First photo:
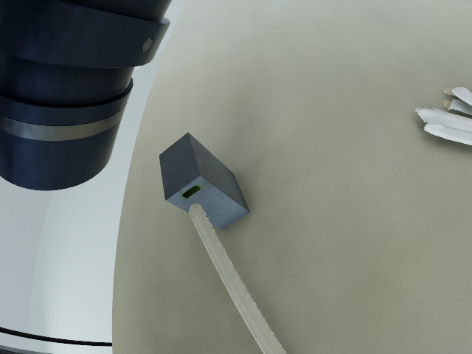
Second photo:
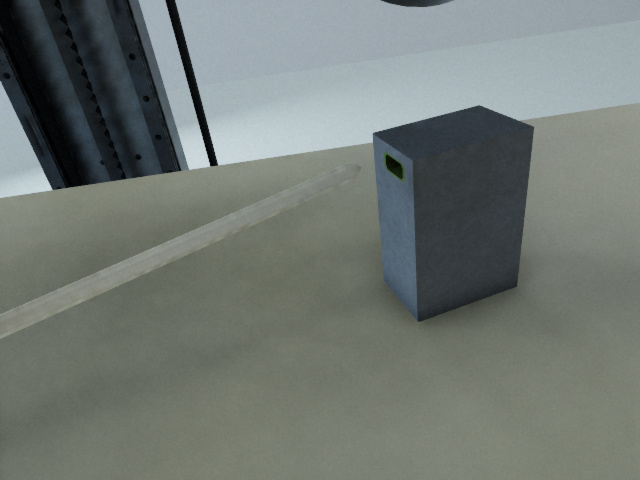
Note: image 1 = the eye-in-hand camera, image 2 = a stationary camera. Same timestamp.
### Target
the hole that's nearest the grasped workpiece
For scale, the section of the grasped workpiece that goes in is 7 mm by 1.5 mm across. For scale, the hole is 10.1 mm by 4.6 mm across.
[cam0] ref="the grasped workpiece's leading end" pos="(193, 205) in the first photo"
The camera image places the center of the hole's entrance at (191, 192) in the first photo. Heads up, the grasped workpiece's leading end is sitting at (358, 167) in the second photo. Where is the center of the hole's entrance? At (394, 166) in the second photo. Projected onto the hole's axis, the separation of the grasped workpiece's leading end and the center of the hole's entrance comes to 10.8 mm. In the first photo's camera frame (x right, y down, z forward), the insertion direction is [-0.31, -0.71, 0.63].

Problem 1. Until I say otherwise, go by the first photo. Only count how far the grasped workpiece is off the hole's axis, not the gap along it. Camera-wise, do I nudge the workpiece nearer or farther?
farther

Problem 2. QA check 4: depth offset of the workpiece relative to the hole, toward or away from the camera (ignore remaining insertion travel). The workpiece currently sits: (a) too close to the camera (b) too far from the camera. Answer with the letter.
a

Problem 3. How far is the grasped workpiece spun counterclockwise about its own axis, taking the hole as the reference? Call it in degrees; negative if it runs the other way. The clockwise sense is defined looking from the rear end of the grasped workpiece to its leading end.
-5.6

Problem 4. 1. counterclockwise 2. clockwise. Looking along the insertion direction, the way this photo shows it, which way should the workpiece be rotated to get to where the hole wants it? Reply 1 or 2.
1

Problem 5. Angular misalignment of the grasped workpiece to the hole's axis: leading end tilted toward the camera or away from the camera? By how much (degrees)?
0.0°

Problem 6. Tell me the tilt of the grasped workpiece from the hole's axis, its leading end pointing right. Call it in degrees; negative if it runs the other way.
-9.3

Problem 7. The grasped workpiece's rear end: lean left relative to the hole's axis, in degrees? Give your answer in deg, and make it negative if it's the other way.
-9.3

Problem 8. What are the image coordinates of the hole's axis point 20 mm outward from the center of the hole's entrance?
(199, 224)

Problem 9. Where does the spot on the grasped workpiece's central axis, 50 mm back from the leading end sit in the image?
(242, 300)

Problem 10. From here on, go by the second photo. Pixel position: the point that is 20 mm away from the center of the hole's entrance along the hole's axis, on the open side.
(326, 185)

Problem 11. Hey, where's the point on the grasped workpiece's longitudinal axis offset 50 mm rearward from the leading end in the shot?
(179, 246)

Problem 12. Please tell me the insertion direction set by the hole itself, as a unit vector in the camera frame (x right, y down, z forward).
[0.93, -0.28, 0.22]

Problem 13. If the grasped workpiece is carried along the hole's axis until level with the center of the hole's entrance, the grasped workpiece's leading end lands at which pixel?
(395, 157)

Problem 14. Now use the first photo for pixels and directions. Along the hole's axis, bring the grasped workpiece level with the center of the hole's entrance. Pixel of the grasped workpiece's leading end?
(189, 188)
